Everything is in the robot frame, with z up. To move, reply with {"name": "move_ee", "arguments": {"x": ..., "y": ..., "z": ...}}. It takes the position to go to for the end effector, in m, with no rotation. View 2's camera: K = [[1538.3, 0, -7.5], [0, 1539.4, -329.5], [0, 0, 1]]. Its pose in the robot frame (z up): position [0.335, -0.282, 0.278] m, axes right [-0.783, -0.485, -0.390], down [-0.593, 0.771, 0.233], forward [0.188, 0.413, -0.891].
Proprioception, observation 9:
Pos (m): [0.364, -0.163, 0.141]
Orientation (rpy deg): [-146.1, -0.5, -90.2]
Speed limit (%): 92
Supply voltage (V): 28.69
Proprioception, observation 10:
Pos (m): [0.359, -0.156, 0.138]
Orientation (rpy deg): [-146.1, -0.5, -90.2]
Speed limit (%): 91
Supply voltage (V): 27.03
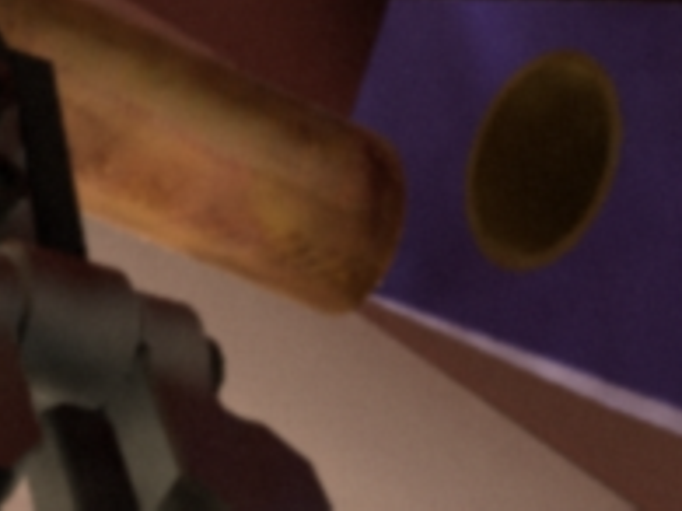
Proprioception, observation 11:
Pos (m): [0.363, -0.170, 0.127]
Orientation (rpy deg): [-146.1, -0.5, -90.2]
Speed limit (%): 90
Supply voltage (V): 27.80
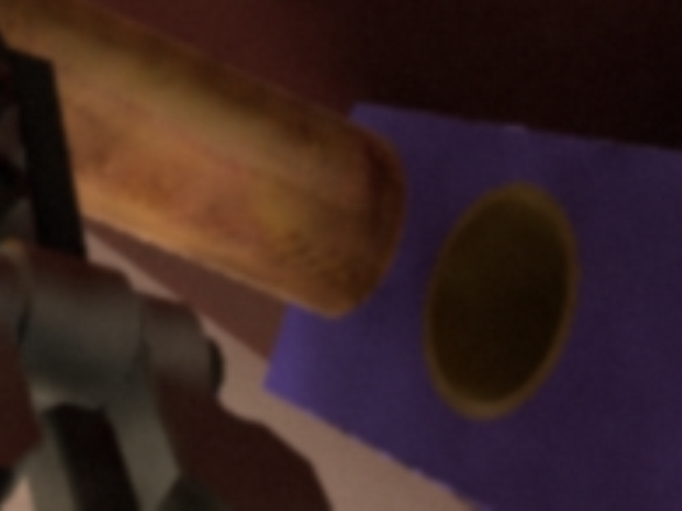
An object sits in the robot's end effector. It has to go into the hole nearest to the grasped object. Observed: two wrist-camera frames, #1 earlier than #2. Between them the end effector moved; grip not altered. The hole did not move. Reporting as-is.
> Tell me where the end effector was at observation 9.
[0.364, -0.163, 0.141]

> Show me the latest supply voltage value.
27.80 V

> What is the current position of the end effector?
[0.363, -0.170, 0.127]
